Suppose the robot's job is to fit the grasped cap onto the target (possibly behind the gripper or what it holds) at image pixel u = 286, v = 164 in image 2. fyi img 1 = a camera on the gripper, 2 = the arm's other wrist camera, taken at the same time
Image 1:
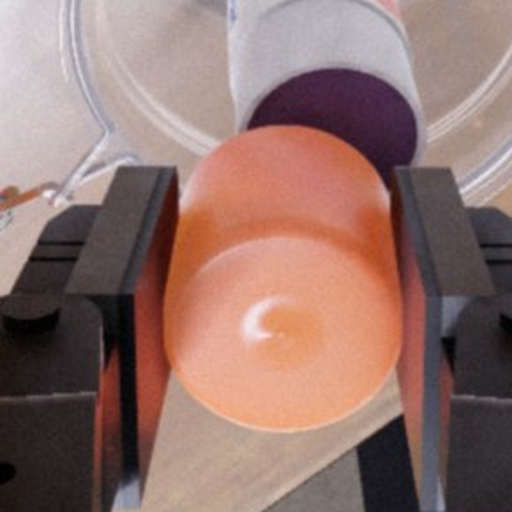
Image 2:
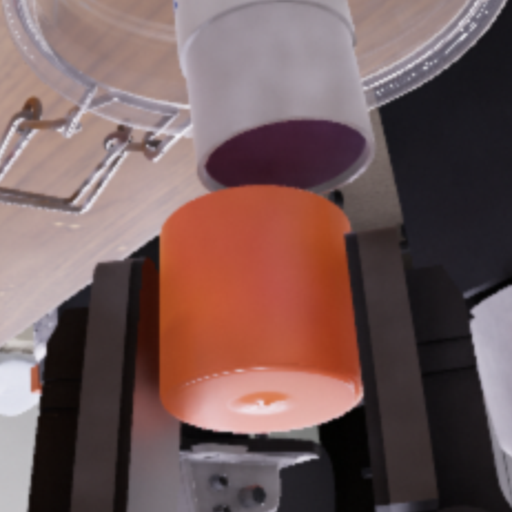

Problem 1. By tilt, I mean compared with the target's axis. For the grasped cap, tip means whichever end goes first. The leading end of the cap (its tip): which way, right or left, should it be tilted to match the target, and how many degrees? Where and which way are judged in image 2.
Left, 4.1°

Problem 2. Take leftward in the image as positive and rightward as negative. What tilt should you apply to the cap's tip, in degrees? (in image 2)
4.1°

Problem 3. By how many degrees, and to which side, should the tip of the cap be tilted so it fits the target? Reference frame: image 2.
4.1° to the left

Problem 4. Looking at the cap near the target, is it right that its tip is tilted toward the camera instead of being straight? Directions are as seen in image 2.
No

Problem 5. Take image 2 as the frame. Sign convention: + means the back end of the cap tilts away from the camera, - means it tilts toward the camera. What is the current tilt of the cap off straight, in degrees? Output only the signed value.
-7.2

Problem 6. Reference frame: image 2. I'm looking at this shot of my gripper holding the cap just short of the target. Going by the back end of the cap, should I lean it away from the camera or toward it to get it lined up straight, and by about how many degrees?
Away from the camera, 7.2°

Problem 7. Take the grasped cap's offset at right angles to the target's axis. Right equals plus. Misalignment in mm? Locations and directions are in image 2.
-5.9 mm

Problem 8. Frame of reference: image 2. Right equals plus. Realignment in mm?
5.9 mm

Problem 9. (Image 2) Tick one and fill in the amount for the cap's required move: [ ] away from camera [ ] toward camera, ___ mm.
Toward camera, 7.2 mm

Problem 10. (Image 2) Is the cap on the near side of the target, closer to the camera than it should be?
No

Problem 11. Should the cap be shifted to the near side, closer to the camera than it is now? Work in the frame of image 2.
Yes
